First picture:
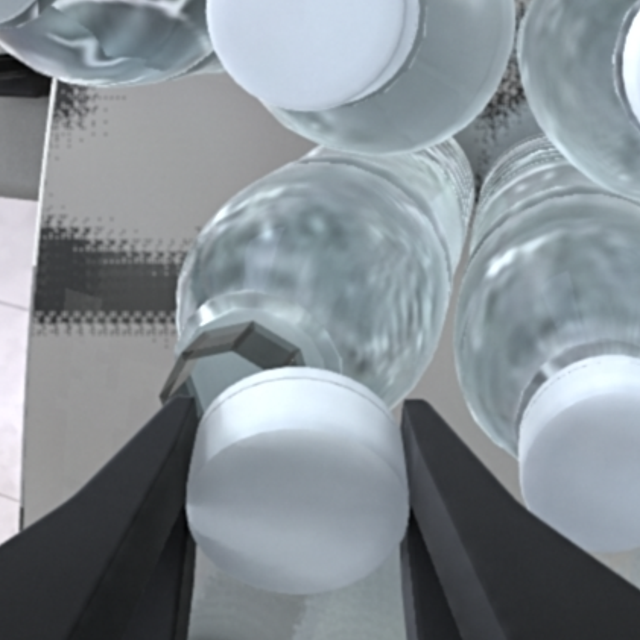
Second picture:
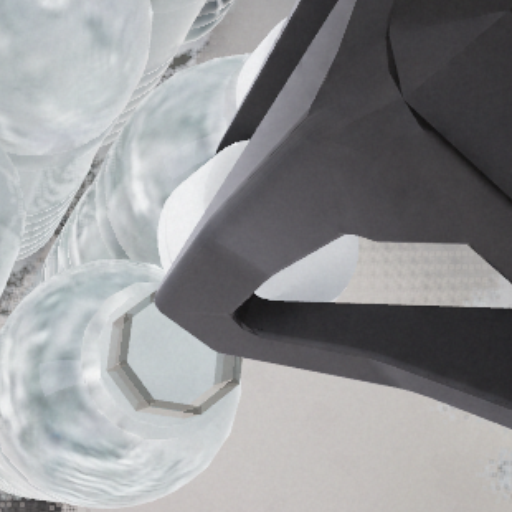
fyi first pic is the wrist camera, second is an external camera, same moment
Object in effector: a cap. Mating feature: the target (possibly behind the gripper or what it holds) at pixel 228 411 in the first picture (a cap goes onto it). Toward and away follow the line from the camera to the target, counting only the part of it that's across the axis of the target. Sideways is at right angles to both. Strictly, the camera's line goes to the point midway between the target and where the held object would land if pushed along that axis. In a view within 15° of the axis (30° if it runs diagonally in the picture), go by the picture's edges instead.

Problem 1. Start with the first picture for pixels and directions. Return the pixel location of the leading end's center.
(299, 453)

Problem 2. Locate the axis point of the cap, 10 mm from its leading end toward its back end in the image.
(297, 498)

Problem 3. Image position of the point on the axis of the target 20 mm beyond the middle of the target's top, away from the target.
(182, 469)

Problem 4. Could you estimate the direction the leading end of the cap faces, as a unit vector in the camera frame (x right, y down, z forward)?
[-0.02, -0.31, 0.95]

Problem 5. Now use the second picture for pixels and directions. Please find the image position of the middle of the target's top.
(182, 348)

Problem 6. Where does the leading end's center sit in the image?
(234, 254)

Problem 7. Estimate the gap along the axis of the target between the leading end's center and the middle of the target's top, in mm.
13.4 mm

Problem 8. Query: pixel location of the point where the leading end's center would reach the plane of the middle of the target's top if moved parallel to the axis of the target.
(209, 271)

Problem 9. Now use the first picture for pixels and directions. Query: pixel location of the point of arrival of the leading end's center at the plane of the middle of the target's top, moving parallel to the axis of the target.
(320, 413)

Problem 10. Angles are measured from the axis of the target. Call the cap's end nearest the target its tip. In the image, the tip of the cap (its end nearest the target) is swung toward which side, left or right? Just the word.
left

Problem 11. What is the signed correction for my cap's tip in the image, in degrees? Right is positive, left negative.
13°

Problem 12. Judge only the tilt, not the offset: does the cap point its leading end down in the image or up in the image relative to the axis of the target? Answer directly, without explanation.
Up

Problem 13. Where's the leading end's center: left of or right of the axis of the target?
Right

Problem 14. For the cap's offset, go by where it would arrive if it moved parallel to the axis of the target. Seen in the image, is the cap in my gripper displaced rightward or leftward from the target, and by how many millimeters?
Rightward, 14.5 mm
